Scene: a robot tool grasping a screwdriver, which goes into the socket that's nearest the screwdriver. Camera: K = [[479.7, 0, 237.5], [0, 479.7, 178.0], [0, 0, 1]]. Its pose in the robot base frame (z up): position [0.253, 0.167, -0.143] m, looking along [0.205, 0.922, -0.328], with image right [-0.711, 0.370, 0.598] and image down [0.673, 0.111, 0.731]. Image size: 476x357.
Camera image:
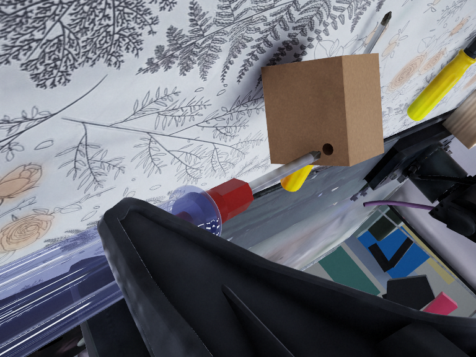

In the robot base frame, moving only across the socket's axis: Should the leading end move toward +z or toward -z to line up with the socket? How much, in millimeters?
-z, 1.2 mm

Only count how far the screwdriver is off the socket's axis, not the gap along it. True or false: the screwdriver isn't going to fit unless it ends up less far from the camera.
False

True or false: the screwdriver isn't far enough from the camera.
True

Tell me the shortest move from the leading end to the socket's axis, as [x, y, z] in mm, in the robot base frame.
[1.3, 0.7, -1.2]

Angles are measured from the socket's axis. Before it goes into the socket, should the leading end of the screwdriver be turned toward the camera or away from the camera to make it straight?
toward

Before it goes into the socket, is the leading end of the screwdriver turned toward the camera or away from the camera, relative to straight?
away

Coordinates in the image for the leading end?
(320, 152)

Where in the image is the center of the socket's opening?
(327, 149)

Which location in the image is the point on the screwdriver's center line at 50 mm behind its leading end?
(254, 186)

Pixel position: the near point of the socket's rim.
(332, 147)

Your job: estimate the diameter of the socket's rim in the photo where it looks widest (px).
12 px

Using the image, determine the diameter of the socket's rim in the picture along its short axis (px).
11 px

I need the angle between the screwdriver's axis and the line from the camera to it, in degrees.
32 degrees

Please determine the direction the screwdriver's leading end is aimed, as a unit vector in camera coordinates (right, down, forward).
[0.61, -0.29, 0.74]

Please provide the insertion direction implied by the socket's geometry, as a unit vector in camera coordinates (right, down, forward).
[0.66, -0.22, 0.72]

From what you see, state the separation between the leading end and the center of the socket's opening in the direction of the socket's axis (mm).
9.5 mm

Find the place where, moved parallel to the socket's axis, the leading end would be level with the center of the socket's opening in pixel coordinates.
(331, 148)

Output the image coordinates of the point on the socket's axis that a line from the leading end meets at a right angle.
(316, 153)
